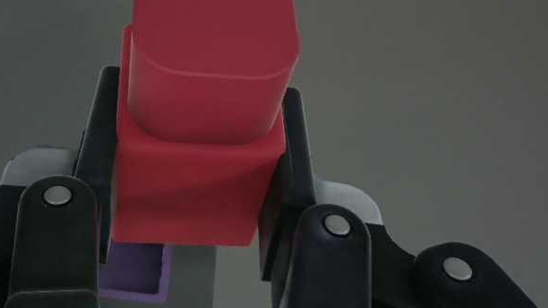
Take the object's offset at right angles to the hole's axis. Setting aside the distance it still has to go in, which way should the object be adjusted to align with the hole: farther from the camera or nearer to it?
Farther
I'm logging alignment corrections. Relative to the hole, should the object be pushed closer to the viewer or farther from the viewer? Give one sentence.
It should be pushed farther from the viewer.
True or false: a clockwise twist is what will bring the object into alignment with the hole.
True
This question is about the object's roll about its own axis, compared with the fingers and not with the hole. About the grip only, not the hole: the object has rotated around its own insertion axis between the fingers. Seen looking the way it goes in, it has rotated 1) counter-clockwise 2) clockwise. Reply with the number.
1
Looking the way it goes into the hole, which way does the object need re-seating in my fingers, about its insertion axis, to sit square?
Clockwise
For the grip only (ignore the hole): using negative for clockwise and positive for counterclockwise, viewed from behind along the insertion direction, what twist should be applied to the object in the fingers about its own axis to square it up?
-5°
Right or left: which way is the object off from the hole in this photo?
It's off to the right.
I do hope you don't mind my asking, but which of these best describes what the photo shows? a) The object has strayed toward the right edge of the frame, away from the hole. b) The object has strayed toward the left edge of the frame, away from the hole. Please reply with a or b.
a
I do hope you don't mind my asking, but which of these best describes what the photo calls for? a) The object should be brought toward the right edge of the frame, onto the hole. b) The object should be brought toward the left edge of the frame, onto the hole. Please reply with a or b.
b
